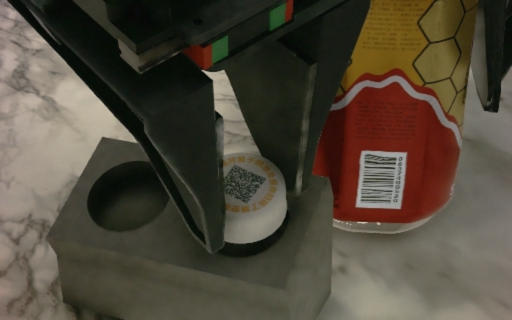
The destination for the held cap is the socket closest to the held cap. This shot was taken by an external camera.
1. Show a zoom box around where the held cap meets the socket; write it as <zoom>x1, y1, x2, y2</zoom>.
<zoom>160, 160, 320, 320</zoom>
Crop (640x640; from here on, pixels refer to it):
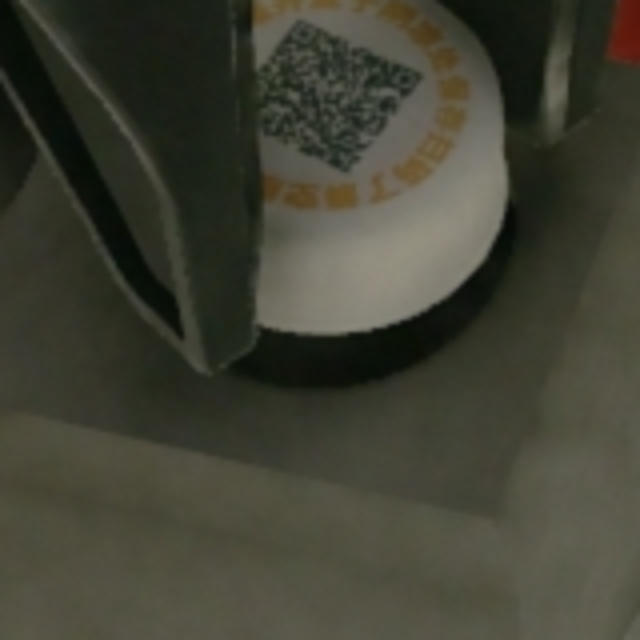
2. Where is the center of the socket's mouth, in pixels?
(336, 234)
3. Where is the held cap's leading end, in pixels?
(325, 190)
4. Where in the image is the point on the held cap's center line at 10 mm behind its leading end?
(324, 115)
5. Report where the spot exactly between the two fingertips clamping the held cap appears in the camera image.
(300, 137)
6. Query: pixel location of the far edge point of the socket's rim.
(288, 100)
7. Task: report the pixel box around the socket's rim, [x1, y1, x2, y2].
[159, 87, 515, 389]
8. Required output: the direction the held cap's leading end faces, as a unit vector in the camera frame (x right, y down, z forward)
[0.00, 0.66, 0.76]
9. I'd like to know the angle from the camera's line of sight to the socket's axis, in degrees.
36.8°
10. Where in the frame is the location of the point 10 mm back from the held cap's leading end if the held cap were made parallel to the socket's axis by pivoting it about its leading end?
(300, 120)
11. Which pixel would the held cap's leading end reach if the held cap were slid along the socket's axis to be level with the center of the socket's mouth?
(339, 230)
